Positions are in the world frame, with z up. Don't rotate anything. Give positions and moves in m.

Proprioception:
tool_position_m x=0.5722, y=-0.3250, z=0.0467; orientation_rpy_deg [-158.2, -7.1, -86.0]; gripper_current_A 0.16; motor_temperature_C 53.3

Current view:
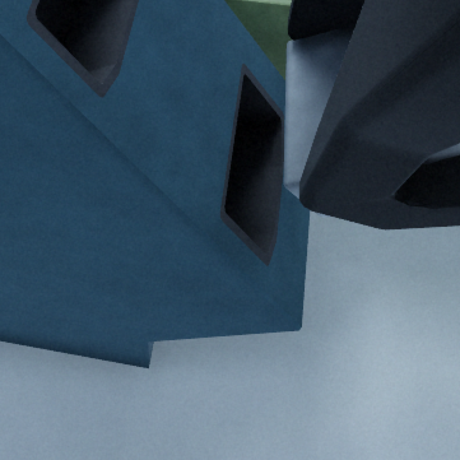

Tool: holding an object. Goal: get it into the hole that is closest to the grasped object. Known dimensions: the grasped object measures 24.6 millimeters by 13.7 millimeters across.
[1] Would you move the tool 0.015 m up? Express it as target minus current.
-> x=0.0000, y=0.0000, z=0.0150
